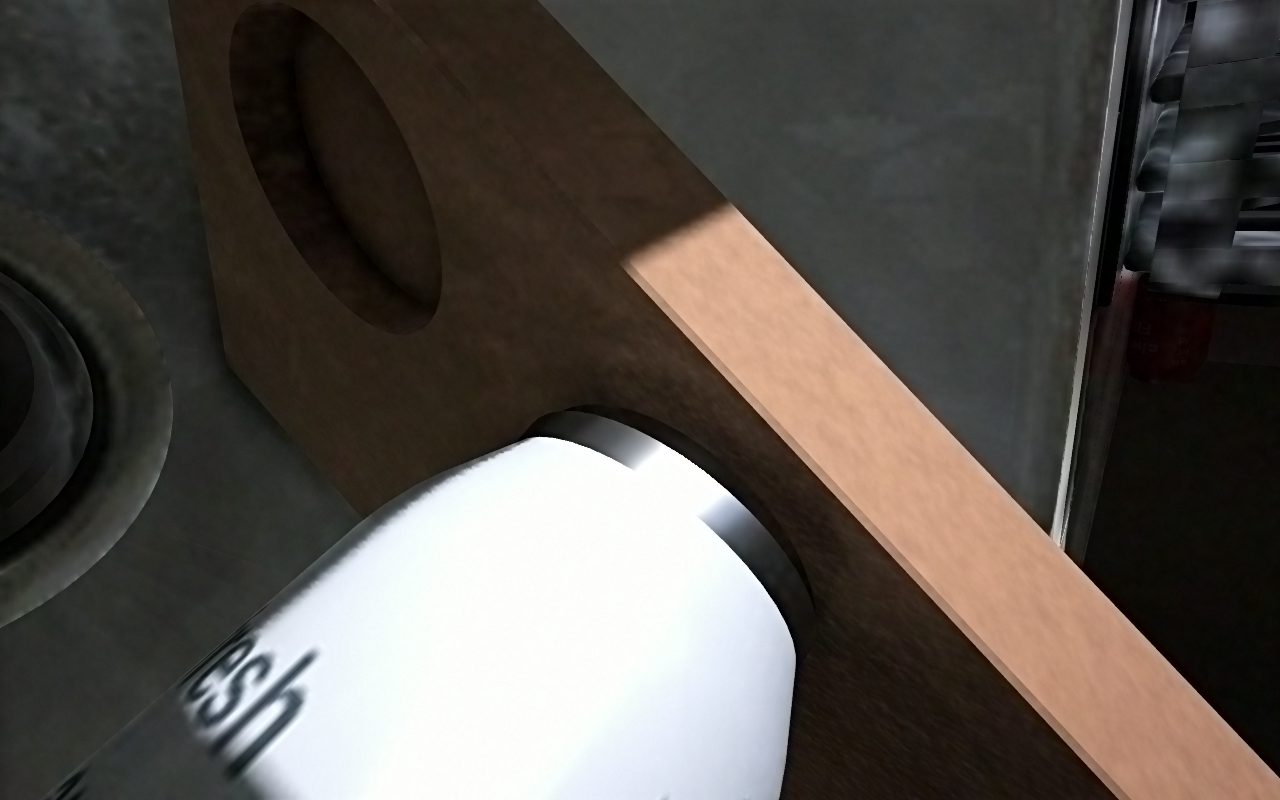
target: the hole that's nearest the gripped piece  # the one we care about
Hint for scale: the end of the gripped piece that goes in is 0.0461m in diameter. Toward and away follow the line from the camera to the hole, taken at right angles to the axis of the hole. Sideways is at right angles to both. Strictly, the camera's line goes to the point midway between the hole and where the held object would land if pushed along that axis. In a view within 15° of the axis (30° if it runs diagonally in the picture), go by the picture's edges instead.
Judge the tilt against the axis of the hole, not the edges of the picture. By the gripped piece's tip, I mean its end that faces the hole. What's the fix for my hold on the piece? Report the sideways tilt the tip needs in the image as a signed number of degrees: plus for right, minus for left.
3.6°

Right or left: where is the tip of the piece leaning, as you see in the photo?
left

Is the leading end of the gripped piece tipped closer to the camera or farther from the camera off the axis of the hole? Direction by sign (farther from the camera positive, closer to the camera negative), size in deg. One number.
-7.3

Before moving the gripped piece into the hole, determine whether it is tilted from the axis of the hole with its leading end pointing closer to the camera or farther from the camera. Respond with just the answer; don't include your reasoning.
Closer

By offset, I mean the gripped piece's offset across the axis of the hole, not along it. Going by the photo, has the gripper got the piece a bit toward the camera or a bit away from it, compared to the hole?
A bit toward the camera, 11.1 mm.

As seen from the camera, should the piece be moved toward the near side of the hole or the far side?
far
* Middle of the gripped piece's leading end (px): (653, 545)
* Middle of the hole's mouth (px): (656, 548)
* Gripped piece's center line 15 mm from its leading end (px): (575, 646)
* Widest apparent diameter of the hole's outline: 347 px
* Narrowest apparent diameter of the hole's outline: 180 px
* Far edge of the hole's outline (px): (608, 601)
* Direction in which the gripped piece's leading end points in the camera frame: [0.58, -0.61, 0.54]
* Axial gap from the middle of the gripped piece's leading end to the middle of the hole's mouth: 6.6 mm
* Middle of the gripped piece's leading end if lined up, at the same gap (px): (628, 580)
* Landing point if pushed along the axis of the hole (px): (683, 512)
